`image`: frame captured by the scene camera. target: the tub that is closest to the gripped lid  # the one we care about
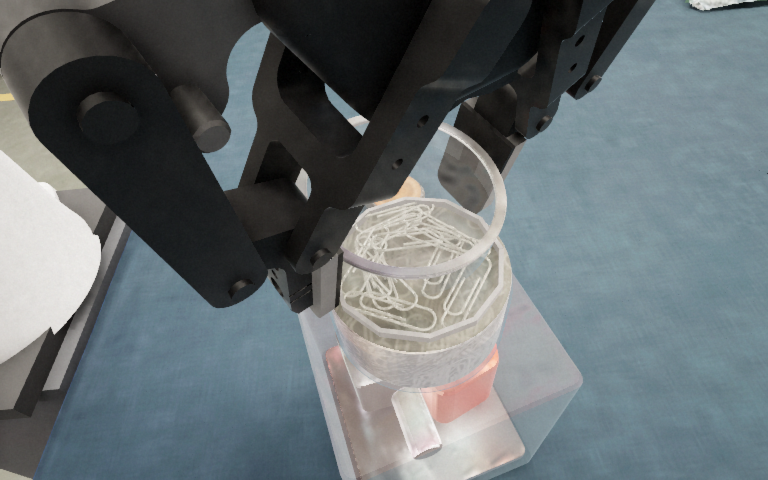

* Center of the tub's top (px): (416, 258)
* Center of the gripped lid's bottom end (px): (398, 208)
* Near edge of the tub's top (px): (421, 338)
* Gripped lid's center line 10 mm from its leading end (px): (402, 188)
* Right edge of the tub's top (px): (504, 253)
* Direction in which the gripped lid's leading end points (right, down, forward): [-0.09, 0.54, 0.84]
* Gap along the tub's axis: 10 mm
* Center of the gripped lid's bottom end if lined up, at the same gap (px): (415, 237)
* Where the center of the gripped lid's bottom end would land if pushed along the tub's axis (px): (399, 229)
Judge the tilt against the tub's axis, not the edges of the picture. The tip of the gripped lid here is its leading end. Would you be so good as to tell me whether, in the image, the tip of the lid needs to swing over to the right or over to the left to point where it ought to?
It needs to swing 10° over to the right.
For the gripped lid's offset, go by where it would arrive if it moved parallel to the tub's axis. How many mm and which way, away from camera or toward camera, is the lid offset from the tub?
12 mm away from the camera.
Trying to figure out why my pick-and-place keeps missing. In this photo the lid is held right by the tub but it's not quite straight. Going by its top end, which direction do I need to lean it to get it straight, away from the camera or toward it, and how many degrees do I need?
Away from the camera, 7°
